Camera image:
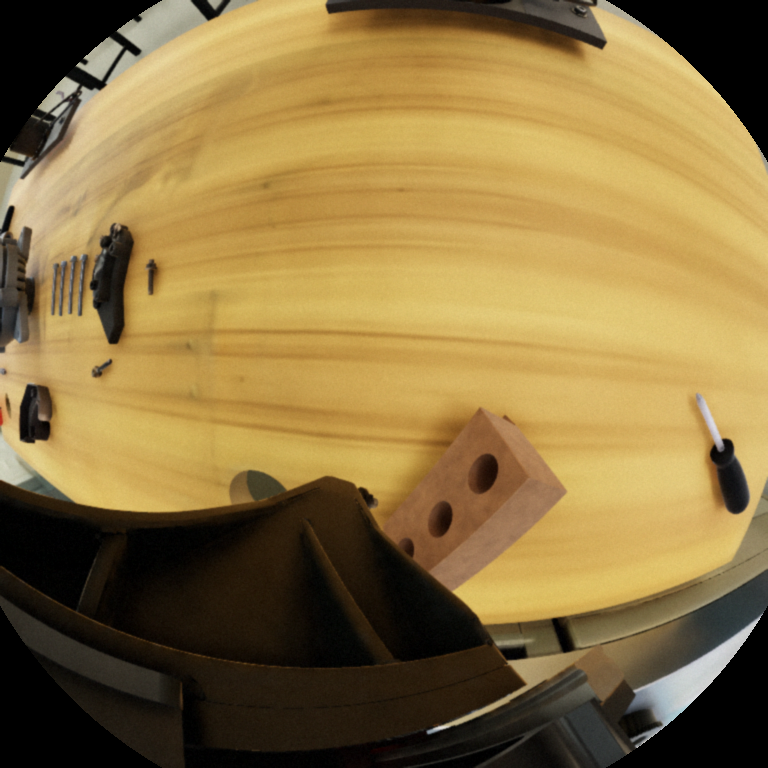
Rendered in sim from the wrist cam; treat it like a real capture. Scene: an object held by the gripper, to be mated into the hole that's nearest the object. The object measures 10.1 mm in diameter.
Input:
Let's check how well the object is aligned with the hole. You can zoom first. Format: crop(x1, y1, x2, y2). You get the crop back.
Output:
crop(340, 460, 470, 590)
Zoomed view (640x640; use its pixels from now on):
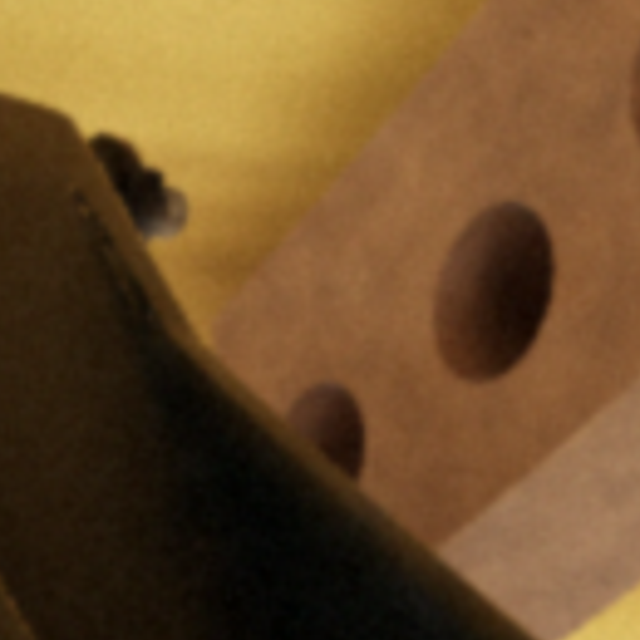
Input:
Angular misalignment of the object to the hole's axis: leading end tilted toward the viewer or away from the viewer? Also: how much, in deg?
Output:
away, 8°
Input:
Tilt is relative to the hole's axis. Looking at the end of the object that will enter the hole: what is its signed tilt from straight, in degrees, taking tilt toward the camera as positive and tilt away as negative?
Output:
-8°
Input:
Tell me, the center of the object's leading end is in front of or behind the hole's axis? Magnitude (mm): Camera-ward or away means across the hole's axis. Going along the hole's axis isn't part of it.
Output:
behind, 5 mm
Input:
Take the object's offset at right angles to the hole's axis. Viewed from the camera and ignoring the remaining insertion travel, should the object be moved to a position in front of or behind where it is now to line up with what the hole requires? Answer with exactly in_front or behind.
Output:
in_front
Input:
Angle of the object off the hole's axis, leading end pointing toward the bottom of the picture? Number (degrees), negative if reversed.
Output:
-4
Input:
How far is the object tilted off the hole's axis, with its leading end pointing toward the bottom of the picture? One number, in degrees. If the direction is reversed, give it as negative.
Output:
-4
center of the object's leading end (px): (176, 214)
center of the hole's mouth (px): (491, 291)
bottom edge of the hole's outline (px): (466, 381)
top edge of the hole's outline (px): (515, 201)
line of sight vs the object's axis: 57°
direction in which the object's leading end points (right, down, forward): [0.81, 0.36, 0.46]
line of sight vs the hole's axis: 53°
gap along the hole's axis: 27 mm
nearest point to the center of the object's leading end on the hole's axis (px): (207, 217)
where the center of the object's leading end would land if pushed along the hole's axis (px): (453, 287)
